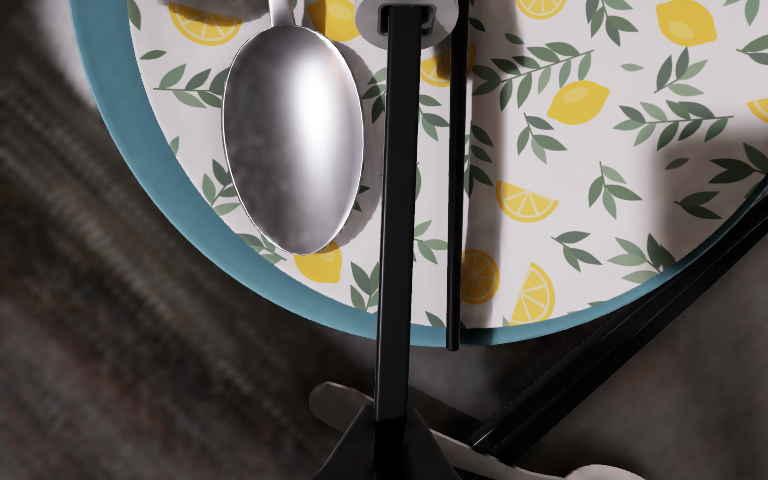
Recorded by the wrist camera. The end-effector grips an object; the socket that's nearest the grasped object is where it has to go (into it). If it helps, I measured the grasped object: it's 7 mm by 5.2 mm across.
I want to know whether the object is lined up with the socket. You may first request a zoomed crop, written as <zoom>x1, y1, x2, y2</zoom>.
<zoom>280, 0, 460, 180</zoom>
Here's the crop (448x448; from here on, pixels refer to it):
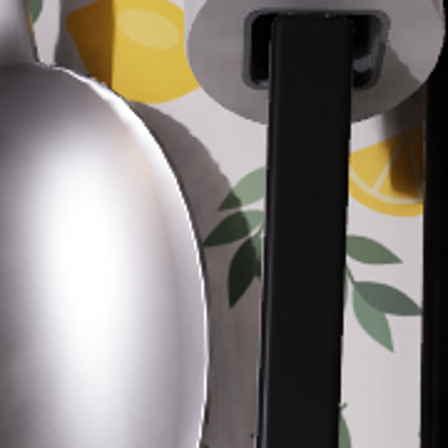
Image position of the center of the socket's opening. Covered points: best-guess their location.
(314, 51)
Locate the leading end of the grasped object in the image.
(311, 26)
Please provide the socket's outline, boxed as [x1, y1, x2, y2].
[249, 12, 385, 87]
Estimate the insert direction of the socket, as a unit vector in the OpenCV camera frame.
[-0.02, -0.98, 0.21]
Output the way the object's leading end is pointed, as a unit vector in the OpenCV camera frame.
[0.04, -1.00, 0.00]
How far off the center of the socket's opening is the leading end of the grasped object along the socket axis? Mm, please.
0.7 mm
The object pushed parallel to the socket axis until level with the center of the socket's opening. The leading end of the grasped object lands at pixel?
(311, 18)
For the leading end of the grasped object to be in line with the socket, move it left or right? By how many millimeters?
right, 0.1 mm
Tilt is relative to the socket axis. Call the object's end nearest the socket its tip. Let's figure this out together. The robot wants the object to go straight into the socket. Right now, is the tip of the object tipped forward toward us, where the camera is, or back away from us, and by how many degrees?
Forward toward us, 12 degrees.
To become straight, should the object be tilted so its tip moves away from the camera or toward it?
It should be tilted so its tip moves away from the camera.
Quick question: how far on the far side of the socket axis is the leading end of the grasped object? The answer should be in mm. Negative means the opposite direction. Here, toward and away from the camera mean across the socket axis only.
-4.2
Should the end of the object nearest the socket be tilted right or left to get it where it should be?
left
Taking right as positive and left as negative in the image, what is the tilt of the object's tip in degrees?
4°
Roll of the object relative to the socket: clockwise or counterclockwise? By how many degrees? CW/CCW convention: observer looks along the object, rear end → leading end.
clockwise, 1°
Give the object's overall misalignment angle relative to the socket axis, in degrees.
12°
